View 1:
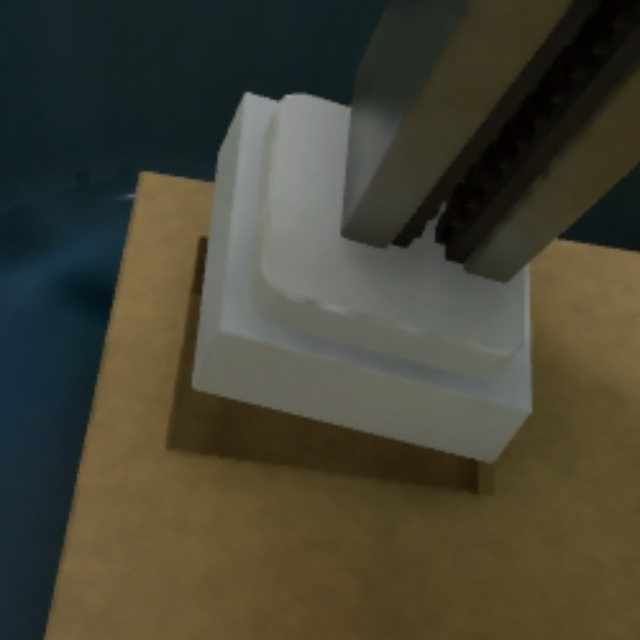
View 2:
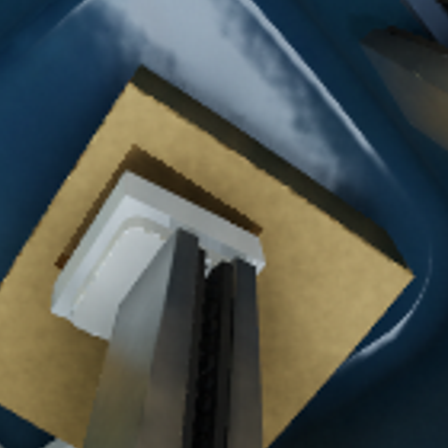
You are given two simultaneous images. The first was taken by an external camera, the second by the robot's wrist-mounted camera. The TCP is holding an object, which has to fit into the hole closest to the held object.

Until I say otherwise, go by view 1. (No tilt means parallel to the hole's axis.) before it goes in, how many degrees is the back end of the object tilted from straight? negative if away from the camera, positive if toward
+7°

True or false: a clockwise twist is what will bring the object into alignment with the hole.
True

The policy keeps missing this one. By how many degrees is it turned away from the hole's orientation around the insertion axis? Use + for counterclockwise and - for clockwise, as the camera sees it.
2°

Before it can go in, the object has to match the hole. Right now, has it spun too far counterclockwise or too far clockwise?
counterclockwise

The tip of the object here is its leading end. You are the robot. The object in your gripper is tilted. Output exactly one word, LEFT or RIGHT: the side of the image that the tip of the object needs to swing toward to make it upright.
RIGHT

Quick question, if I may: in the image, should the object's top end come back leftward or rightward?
It should come back 12° leftward.

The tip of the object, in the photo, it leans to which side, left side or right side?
left
